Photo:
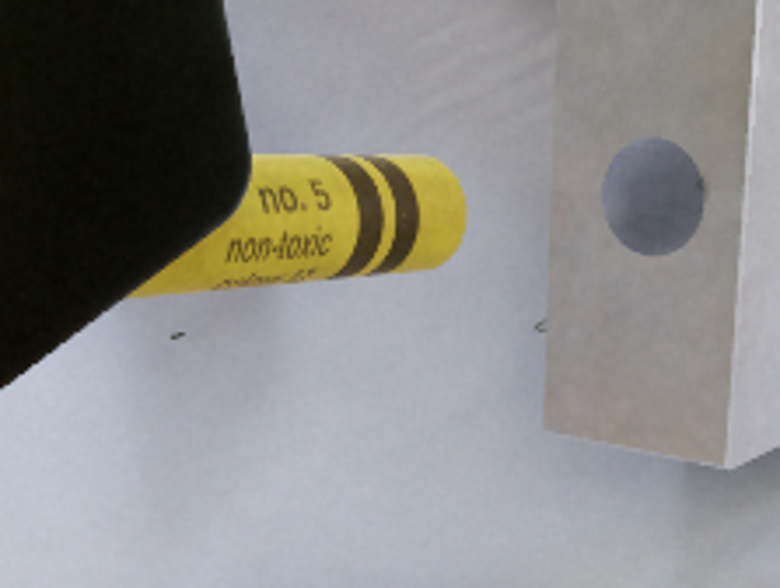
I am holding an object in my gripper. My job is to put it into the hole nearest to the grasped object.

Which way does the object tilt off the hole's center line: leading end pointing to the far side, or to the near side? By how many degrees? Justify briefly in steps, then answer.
If it were straight, the object would be seen about 38° from end-on
It's seen about 36° from end-on
Its back end leans 38 - 36 = 2° to the near side, so its leading end points to the far side
Answer: far side, 2 degrees
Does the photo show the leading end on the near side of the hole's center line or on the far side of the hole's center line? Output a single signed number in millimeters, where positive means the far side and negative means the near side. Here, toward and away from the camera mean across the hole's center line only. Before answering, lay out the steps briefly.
Leading end at [423, 213], hole at [652, 197]
Gap along the axis ≈ 34.5 mm
Pushed straight in, it lands at [658, 175]
Its miss has a component of 9.5 px to the near side
Scale that way ≈ 9.86 px/mm
Offset = 9.5 / 9.86 = 1.0 mm
Answer: -1.0
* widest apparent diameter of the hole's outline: 119 px
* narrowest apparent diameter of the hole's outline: 102 px
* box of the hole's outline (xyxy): [601, 137, 704, 256]
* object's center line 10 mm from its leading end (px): [336, 217]
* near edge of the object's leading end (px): [469, 205]
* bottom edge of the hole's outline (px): [660, 256]
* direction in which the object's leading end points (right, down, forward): [0.57, -0.18, 0.80]
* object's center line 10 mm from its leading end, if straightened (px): [333, 227]
